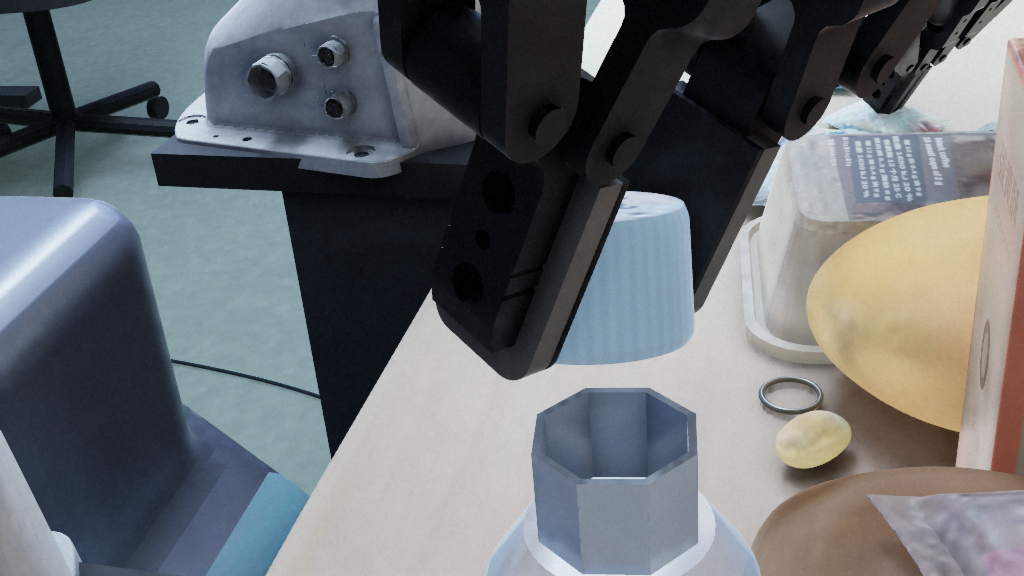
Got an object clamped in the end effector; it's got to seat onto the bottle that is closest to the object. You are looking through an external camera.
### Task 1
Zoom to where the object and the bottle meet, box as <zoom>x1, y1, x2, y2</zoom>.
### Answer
<zoom>450, 220, 770, 540</zoom>
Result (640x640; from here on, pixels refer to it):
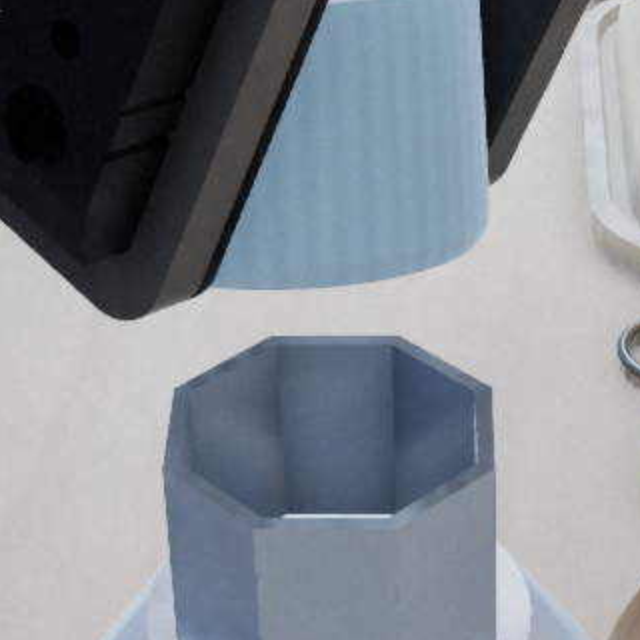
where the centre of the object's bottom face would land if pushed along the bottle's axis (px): (291, 343)

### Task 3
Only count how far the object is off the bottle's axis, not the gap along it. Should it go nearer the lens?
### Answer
Yes

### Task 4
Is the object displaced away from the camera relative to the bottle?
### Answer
Yes
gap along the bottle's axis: 11 mm

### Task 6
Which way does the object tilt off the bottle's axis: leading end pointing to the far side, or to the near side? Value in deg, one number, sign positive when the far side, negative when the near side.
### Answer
-16
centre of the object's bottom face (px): (285, 233)

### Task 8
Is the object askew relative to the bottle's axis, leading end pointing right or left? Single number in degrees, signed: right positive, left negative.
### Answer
-1

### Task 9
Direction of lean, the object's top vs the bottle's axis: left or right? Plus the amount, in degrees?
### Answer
1 degree right
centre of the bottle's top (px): (329, 426)
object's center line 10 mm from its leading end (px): (281, 117)
